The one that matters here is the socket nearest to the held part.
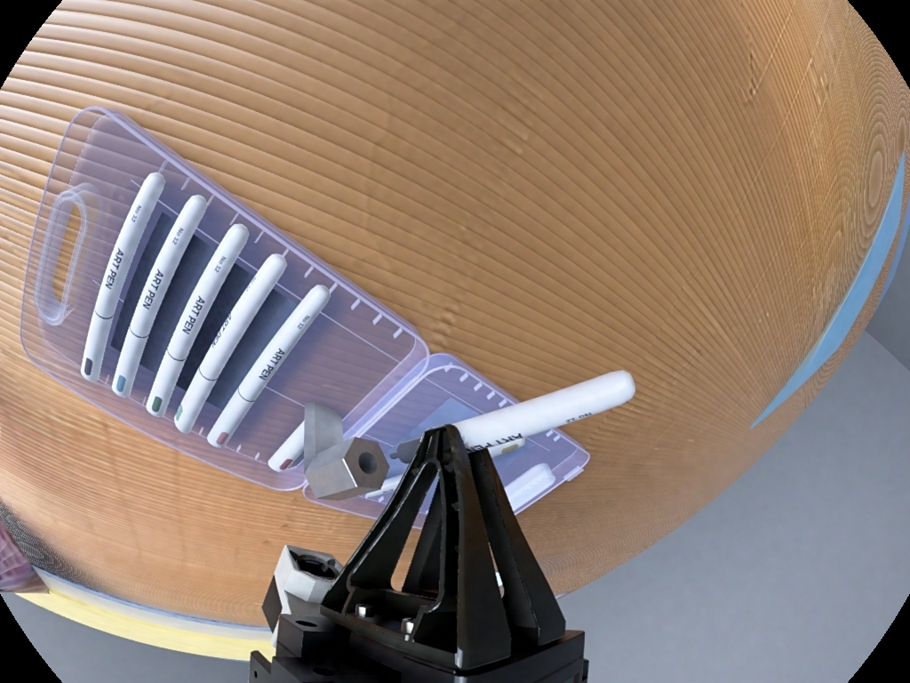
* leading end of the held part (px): (390, 456)
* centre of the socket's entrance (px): (367, 463)
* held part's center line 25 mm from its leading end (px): (432, 446)
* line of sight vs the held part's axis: 41°
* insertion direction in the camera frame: [-0.76, 0.45, 0.47]
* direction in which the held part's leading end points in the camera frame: [-0.76, 0.36, 0.55]
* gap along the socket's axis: 13.3 mm
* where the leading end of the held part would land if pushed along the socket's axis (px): (371, 463)
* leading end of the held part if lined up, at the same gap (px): (386, 455)
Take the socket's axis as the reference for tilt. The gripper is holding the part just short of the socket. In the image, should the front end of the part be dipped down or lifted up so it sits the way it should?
down
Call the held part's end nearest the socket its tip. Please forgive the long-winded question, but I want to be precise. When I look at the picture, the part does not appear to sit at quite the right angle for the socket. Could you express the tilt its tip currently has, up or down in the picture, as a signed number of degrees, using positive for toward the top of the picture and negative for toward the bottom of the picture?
+5°
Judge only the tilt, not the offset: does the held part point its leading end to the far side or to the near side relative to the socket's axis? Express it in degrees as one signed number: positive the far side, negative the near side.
4
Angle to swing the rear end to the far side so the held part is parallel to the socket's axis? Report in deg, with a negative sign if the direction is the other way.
4
